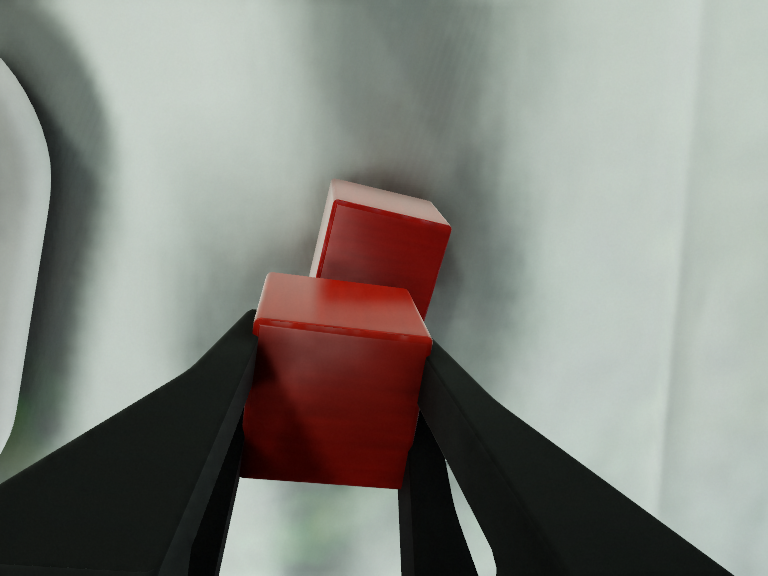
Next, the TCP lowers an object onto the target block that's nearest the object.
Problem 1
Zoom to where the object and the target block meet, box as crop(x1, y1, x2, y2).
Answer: crop(100, 20, 540, 460)
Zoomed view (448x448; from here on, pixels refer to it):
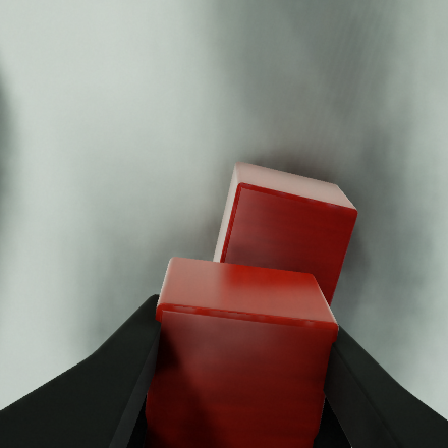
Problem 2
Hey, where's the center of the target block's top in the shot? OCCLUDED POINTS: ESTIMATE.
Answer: (284, 256)
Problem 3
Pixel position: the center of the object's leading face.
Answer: (233, 330)
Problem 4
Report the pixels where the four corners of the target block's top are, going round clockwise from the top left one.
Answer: (238, 181), (360, 210), (326, 324), (210, 301)
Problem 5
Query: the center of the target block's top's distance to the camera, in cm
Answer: 15.5 cm
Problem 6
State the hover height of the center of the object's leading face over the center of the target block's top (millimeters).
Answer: 21
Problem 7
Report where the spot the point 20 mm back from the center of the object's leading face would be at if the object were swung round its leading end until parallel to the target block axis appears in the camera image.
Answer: (235, 375)
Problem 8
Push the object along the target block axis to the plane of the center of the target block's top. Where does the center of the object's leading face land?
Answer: (232, 296)
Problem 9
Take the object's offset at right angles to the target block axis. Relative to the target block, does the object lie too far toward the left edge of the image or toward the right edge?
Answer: It lies too far toward the left edge.
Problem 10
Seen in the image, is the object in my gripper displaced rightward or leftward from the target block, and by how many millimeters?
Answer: Leftward, 14 mm
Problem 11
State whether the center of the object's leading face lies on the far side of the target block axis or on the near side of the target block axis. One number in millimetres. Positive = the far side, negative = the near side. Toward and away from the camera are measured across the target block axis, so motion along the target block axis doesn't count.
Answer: 8
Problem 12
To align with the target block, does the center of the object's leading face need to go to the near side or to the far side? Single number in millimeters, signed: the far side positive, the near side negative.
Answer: -8
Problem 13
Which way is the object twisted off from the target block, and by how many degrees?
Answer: Counterclockwise, 5°
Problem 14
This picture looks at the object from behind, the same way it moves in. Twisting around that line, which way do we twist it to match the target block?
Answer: Clockwise.
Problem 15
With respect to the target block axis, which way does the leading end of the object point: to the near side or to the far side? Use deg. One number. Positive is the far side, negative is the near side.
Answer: 3
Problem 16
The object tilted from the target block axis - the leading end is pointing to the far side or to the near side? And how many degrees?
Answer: 3 deg to the far side
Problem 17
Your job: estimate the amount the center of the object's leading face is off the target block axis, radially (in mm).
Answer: 17
